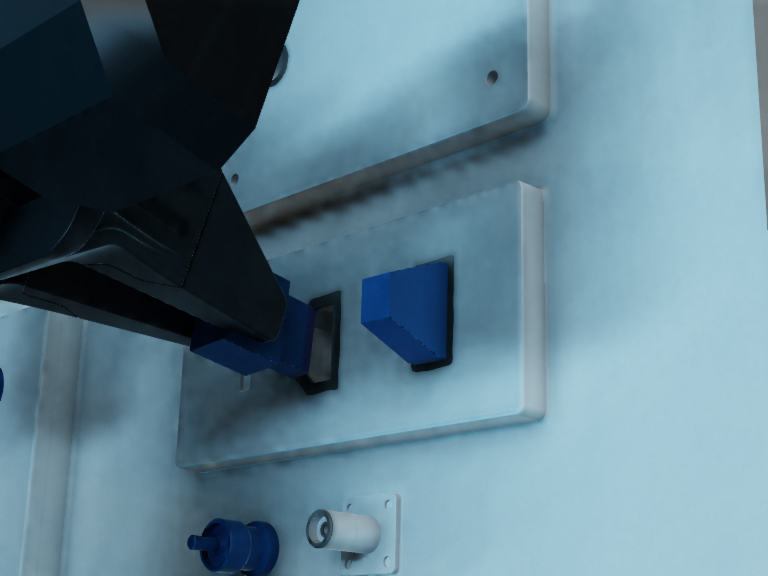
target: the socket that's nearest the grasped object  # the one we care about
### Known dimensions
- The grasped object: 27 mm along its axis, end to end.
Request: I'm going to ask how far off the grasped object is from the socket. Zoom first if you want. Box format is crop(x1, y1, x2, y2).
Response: crop(180, 260, 360, 440)
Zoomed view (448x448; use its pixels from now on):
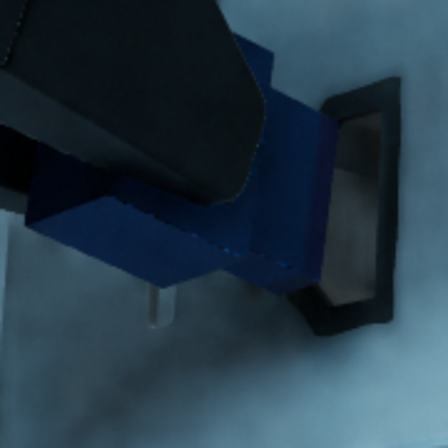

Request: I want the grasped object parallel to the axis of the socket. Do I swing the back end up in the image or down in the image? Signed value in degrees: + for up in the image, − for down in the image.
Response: -9.4

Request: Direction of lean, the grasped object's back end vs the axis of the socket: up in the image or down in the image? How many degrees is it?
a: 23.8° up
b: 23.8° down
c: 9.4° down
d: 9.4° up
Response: d

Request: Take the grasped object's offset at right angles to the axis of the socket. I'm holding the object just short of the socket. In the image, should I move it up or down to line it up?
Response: up

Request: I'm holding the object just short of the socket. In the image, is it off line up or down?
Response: down

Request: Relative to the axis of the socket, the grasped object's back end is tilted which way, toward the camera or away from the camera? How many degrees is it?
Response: Away, 2.9°

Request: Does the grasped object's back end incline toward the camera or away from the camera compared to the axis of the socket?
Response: Away
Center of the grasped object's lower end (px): (302, 210)
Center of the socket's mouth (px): (342, 209)
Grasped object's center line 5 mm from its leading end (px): (262, 191)
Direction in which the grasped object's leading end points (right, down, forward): [0.69, 0.38, 0.61]
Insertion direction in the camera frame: [0.71, 0.22, 0.67]
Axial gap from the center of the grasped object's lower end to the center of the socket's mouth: 4.7 mm
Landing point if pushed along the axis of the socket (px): (339, 220)
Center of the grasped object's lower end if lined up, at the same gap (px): (305, 200)
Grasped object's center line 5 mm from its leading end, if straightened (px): (261, 200)
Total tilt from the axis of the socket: 9.8°
